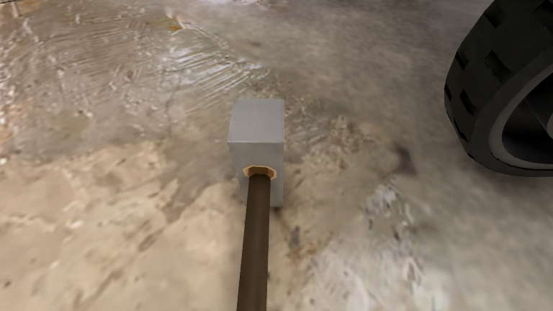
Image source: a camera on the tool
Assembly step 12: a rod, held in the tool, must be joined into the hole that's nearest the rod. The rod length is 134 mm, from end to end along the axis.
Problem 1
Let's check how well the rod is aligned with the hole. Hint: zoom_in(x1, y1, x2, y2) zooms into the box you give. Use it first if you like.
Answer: zoom_in(190, 140, 290, 240)
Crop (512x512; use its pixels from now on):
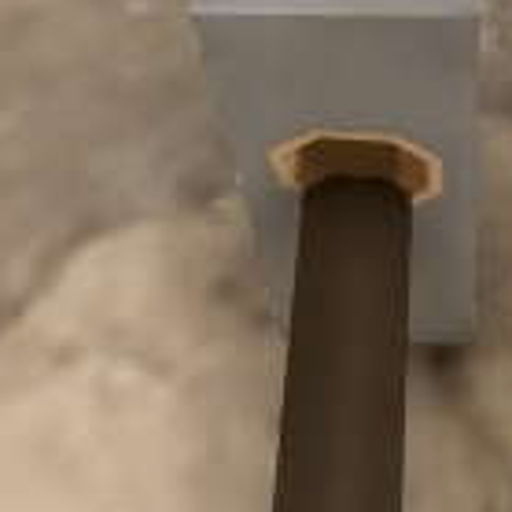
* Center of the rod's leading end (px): (358, 200)
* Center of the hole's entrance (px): (356, 172)
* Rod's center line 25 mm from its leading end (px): (343, 429)
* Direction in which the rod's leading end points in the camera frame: [0.02, -0.78, 0.62]
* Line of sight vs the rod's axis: 56.8°
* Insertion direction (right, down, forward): [0.03, -0.82, 0.56]
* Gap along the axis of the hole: 0 mm
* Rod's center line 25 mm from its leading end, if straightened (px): (341, 437)
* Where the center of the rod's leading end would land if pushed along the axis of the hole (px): (358, 197)
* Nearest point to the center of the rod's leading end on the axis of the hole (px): (356, 176)
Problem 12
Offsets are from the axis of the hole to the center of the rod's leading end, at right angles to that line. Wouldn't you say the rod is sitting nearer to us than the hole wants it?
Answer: No
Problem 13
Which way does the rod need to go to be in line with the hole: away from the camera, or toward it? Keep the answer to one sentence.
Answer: It needs to go toward the camera.
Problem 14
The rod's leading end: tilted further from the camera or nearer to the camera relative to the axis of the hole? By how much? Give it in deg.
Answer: Further, 4.0°
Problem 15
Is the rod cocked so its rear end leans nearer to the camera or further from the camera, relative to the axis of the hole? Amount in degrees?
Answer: Nearer, 4.0°
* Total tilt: 4.0°
